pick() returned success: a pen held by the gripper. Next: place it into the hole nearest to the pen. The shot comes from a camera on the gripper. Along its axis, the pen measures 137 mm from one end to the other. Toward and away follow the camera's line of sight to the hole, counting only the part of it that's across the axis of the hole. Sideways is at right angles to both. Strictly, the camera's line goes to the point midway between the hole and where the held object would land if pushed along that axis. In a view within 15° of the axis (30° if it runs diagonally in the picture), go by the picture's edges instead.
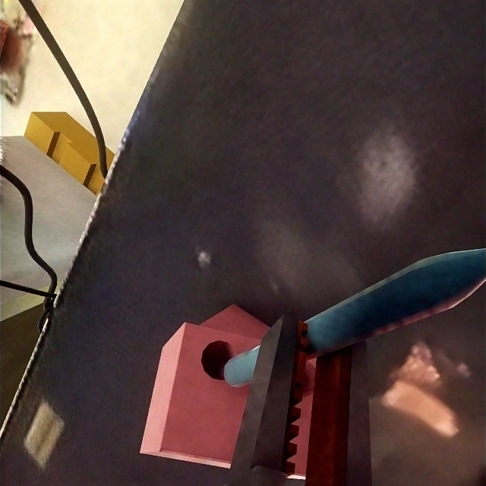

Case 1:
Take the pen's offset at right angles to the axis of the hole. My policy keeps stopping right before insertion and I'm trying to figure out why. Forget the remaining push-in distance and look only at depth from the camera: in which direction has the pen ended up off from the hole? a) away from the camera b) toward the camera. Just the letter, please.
a
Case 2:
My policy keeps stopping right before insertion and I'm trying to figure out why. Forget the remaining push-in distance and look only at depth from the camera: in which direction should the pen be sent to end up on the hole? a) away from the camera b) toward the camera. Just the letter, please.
b
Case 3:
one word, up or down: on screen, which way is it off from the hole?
down
